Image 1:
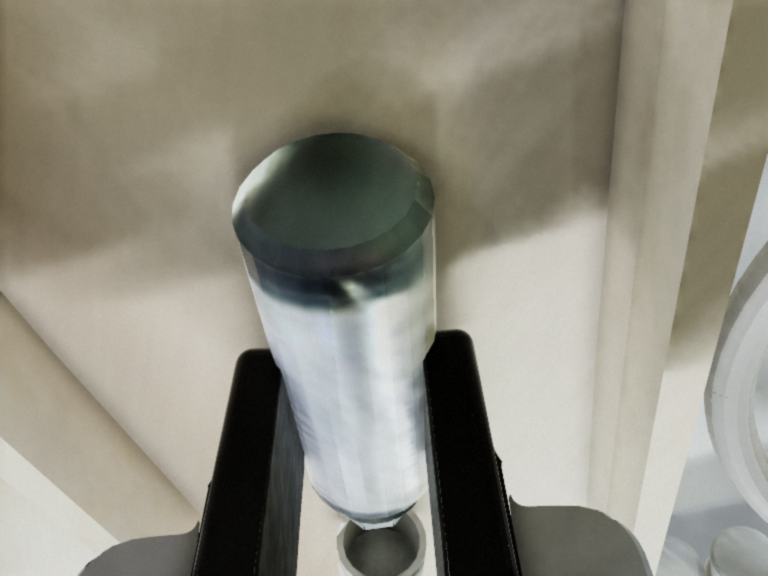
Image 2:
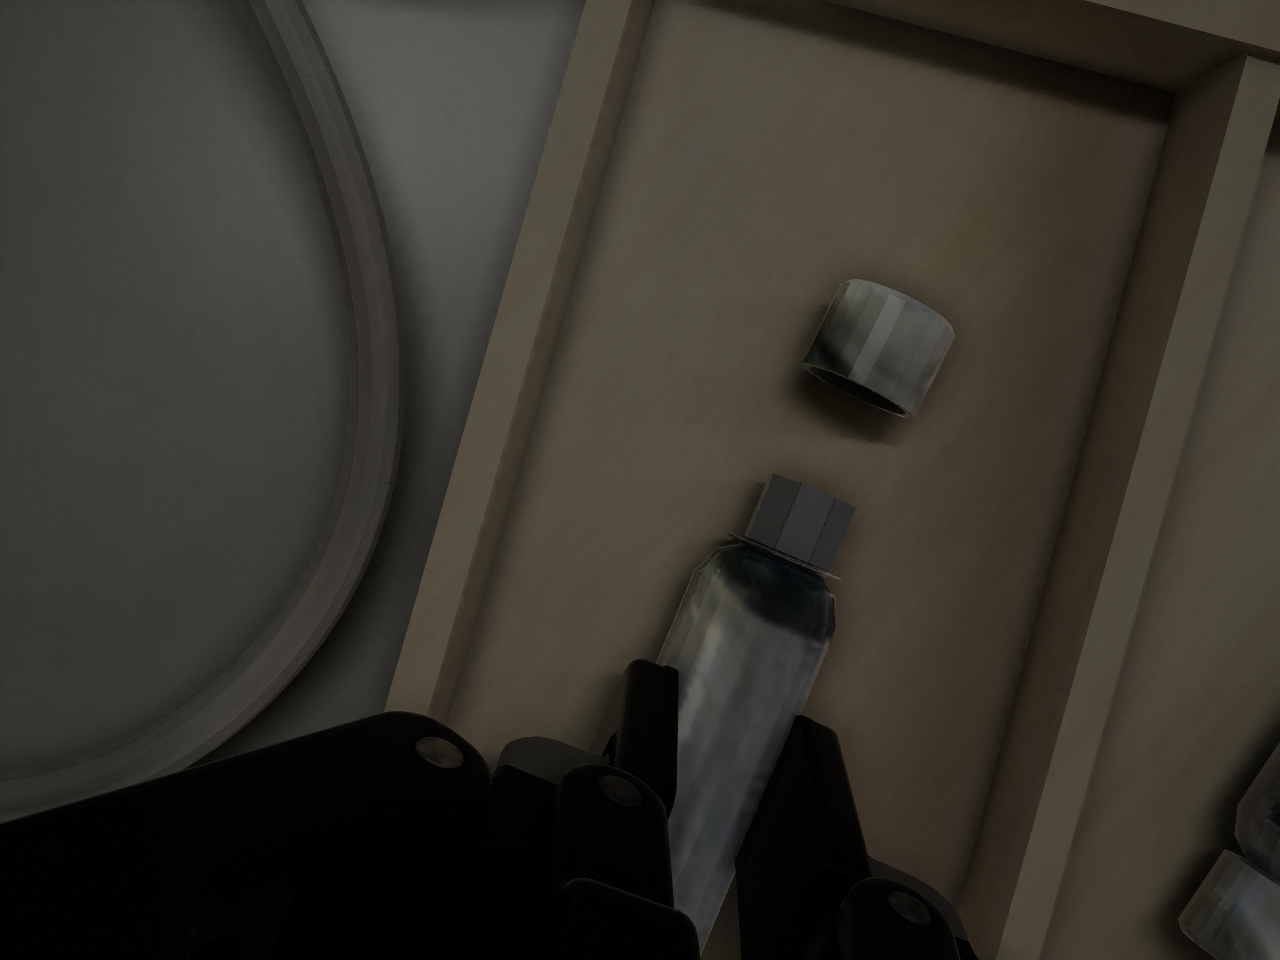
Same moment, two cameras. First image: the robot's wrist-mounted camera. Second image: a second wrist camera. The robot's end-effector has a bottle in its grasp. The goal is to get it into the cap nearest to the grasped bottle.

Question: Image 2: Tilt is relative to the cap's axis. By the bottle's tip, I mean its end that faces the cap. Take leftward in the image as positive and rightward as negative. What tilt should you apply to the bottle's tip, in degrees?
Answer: -4°
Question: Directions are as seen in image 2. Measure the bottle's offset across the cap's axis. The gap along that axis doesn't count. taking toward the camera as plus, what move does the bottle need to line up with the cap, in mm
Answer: +2.2 mm
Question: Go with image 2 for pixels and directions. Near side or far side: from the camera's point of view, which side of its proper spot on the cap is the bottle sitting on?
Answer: Far side
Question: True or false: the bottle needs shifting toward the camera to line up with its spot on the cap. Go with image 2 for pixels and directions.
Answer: True
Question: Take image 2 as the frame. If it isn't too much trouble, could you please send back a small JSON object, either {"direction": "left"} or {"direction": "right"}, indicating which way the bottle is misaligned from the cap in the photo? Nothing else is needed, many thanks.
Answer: {"direction": "right"}
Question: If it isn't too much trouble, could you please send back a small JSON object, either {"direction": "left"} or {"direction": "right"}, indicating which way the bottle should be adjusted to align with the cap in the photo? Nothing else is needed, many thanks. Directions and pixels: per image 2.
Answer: {"direction": "left"}
